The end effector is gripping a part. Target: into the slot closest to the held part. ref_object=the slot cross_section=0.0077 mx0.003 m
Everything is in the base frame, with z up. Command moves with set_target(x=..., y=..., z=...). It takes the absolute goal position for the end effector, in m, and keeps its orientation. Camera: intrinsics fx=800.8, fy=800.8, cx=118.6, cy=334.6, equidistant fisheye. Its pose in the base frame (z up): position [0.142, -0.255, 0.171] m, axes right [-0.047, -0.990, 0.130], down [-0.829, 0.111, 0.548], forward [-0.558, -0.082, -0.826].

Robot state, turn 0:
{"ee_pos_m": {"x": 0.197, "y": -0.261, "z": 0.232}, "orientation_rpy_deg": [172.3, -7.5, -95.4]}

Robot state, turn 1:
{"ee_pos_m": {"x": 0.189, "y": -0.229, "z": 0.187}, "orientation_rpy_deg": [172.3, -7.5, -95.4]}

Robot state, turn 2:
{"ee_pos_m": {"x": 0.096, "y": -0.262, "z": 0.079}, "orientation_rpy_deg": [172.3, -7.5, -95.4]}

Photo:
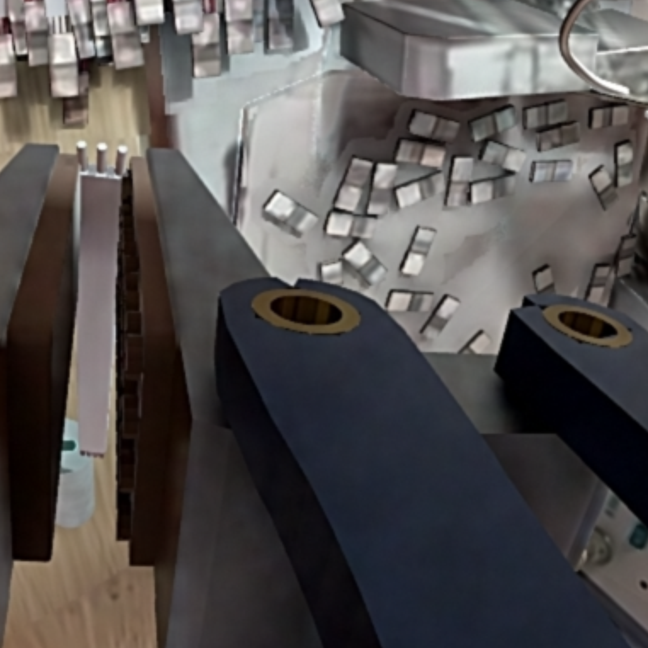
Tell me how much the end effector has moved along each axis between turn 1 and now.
{"x": -0.093, "y": -0.033, "z": -0.108}

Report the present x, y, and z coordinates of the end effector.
{"x": 0.096, "y": -0.262, "z": 0.079}

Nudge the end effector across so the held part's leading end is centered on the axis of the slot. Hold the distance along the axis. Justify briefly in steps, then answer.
Now at {"x": 0.096, "y": -0.262, "z": 0.079}
Move by {"x": 0.005, "y": 0.007, "z": -0.009}
x: 0.096 + 0.005 = 0.101
y: -0.262 + 0.007 = -0.255
z: 0.079 - 0.009 = 0.070
Answer: set_target(x=0.101, y=-0.255, z=0.070)
